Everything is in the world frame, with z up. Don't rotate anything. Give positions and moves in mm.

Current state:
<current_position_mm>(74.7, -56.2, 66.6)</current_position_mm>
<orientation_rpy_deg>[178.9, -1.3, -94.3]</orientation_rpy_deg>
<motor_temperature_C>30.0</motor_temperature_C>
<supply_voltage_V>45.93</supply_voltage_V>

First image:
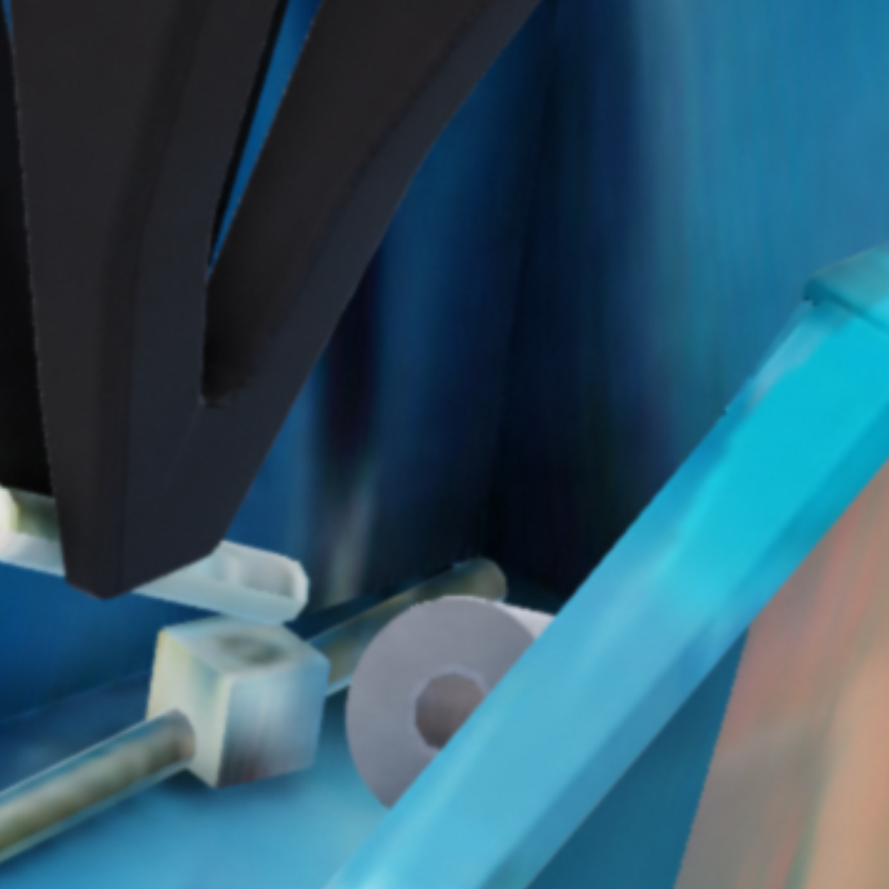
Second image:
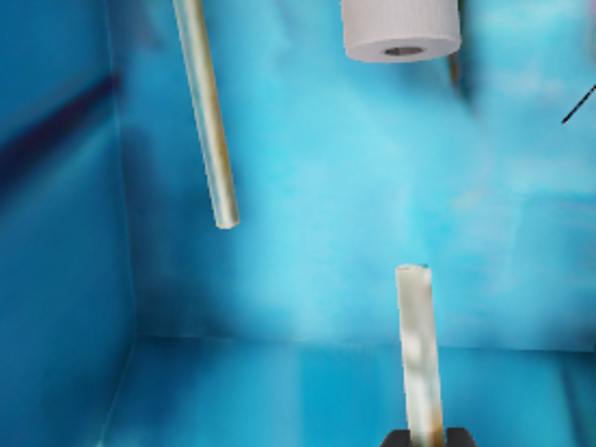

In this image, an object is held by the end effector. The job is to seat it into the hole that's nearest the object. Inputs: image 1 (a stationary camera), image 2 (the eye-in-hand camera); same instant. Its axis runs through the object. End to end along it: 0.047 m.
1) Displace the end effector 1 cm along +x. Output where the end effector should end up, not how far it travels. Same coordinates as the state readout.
(84.7, -56.2, 66.6)
